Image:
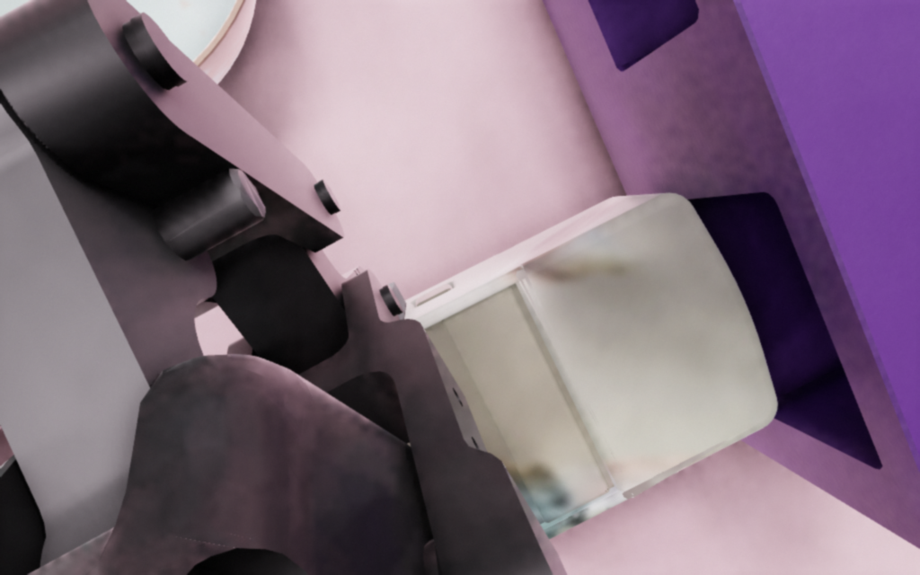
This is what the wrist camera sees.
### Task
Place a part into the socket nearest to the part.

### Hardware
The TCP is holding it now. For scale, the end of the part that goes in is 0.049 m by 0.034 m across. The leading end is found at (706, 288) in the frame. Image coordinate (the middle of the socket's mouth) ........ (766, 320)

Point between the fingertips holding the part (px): (417, 423)
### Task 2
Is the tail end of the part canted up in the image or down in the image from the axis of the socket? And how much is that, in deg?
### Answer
0°
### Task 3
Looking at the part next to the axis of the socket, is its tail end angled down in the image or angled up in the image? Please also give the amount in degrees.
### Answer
0°
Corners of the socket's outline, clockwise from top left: (673, 200), (772, 191), (885, 473), (762, 412)
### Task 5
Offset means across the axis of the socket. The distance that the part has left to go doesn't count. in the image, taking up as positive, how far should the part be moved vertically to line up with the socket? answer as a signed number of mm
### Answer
-10.7 mm
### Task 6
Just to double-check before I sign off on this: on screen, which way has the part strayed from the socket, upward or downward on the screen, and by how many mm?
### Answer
Upward, 10.7 mm
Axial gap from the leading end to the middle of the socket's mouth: 2.2 mm
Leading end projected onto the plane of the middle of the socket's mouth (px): (716, 284)
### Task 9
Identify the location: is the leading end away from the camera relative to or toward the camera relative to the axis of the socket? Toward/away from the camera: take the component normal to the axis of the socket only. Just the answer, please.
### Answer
Away
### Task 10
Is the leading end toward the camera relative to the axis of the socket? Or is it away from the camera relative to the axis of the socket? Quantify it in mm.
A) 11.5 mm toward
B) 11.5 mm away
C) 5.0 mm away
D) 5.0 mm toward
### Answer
B
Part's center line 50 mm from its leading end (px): (493, 397)
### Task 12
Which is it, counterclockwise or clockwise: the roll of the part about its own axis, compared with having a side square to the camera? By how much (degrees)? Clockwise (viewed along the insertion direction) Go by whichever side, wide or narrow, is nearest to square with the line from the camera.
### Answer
Clockwise, 18°
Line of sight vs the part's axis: 71°
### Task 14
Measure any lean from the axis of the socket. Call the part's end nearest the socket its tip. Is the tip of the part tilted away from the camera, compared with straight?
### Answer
No
